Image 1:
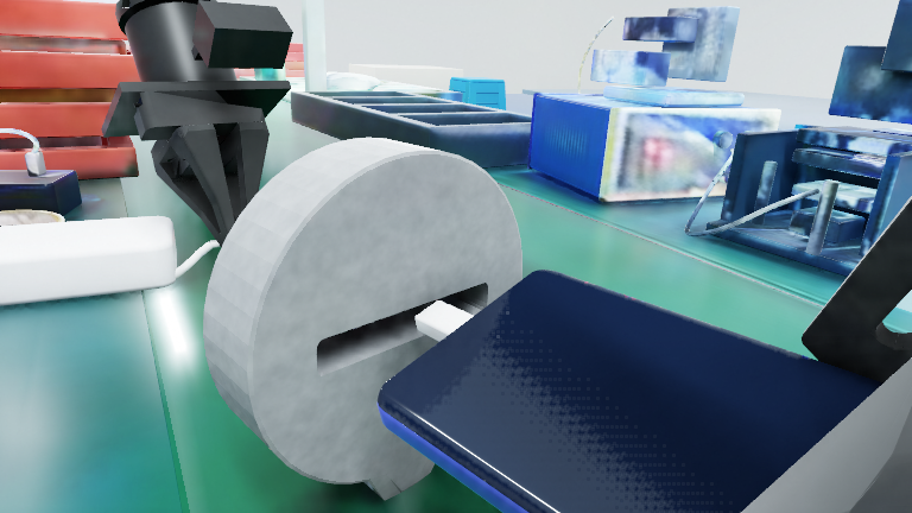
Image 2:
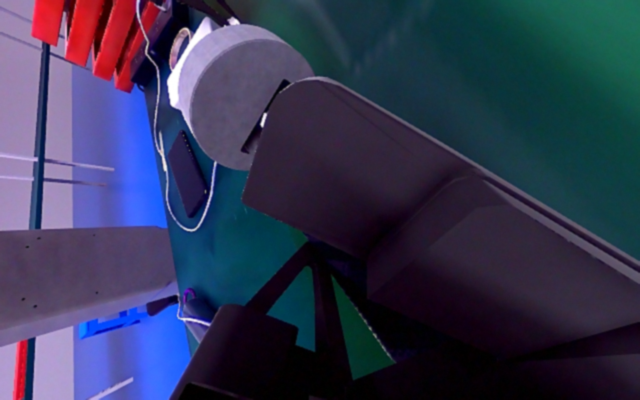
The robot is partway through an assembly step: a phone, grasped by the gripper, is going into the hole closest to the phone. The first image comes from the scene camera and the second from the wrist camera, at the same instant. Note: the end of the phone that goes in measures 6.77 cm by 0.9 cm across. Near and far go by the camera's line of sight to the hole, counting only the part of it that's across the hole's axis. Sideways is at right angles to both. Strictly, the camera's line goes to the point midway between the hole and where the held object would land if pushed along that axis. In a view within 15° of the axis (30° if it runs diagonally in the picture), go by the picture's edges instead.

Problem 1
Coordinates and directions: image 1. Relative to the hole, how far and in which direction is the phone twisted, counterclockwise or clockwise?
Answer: It's twisted 15° counterclockwise.
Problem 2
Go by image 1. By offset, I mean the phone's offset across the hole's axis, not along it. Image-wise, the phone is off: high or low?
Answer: High
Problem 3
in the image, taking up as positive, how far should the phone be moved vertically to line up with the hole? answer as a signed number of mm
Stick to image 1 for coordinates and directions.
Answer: -5 mm
